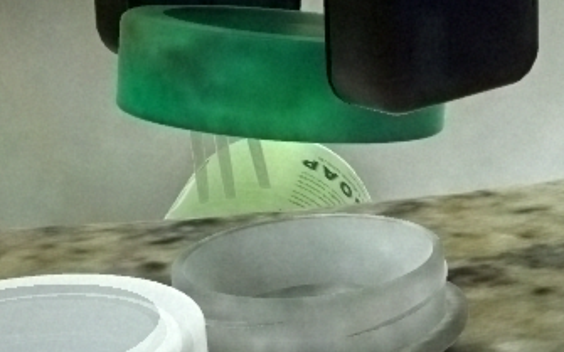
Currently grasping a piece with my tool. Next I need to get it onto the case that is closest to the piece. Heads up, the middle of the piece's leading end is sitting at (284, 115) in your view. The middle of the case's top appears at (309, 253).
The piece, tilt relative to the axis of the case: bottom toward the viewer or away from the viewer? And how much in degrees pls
toward, 5.4°

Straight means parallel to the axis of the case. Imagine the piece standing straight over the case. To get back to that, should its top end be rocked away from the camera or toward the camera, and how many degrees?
Toward the camera, 5.4 degrees.

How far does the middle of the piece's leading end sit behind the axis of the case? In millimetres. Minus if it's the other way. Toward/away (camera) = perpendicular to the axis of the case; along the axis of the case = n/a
-2.0

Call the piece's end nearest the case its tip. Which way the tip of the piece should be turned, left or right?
It should be turned to the right.

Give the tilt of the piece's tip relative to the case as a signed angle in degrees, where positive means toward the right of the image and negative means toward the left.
-8.5°

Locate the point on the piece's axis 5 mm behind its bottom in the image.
(287, 64)

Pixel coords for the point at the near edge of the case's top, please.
(313, 300)

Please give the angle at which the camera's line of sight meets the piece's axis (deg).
81.3°

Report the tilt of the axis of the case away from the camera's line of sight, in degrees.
71.2°

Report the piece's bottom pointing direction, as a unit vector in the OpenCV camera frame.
[-0.11, 0.98, 0.15]

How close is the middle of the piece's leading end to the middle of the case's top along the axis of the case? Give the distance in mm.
15.0 mm

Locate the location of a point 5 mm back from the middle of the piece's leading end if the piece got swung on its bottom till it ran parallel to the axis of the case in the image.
(279, 65)

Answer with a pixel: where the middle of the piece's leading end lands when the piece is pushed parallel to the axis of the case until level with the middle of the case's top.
(295, 261)

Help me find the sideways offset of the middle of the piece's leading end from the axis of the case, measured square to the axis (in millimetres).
2.4 mm

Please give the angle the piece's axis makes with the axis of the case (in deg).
10.1°
